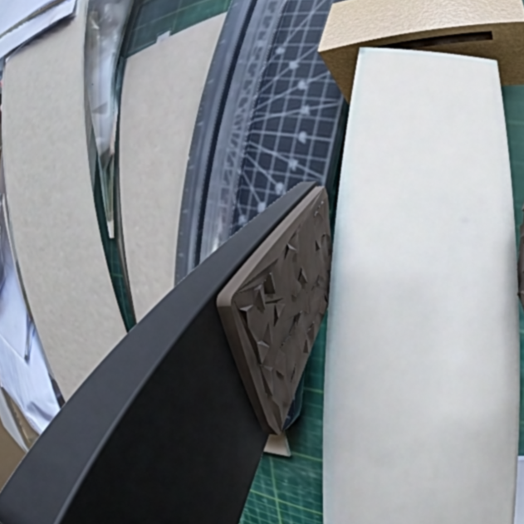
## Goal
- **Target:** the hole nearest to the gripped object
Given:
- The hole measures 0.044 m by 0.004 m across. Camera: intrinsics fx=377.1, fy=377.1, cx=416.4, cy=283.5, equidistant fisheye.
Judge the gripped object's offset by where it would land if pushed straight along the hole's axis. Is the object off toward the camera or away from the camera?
toward the camera

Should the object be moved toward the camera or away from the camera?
away from the camera

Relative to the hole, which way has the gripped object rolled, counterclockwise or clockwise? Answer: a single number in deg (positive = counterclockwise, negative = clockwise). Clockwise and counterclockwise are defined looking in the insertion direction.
-17

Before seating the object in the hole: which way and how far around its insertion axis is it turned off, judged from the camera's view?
clockwise 17°

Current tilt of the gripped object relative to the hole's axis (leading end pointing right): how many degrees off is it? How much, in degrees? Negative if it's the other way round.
0

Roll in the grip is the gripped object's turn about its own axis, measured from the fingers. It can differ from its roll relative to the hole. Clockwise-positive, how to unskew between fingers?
-6°

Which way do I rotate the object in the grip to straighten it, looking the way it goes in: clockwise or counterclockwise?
counterclockwise
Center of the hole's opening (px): [427, 41]
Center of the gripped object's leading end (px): [428, 53]
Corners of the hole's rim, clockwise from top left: [363, 48], [492, 30], [493, 39], [366, 56]
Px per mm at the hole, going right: 3.0
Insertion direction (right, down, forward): [0.03, -0.96, 0.26]
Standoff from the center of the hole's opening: 11.1 mm
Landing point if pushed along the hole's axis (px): [428, 33]
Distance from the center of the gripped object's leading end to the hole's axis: 4.0 mm
